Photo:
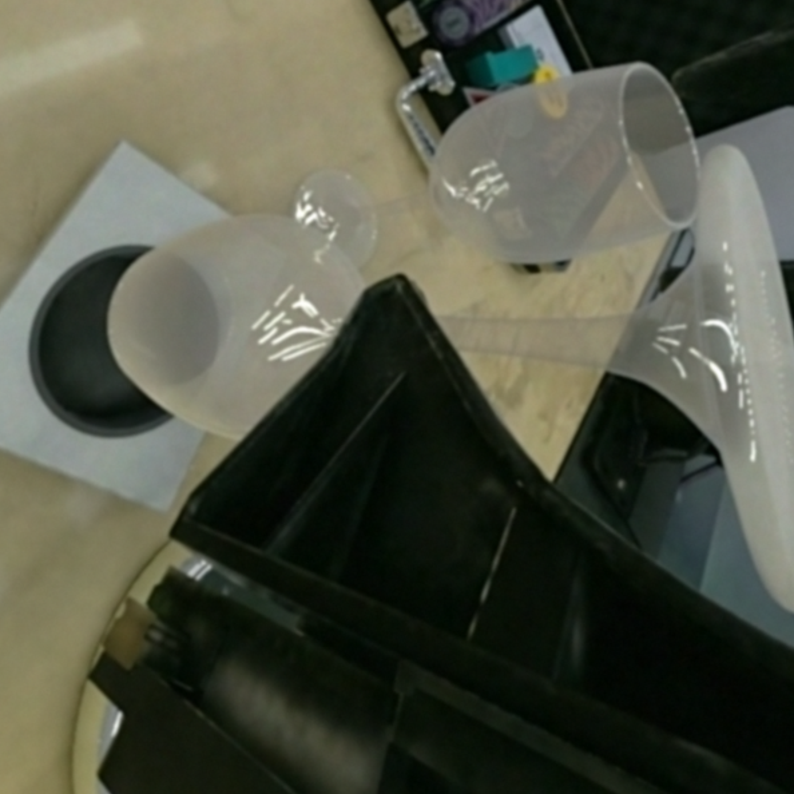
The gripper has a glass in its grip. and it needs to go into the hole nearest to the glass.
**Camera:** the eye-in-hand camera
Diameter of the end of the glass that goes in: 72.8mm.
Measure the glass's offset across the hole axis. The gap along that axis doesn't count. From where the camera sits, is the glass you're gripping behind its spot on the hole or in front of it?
Behind

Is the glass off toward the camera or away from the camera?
away from the camera

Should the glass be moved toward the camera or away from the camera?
toward the camera

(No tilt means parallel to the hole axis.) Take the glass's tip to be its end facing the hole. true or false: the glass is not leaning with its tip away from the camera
true

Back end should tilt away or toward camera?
toward

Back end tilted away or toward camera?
away

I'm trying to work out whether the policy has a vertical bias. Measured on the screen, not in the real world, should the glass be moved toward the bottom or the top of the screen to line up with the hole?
Bottom

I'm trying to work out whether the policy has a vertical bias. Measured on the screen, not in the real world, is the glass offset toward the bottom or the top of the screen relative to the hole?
Top
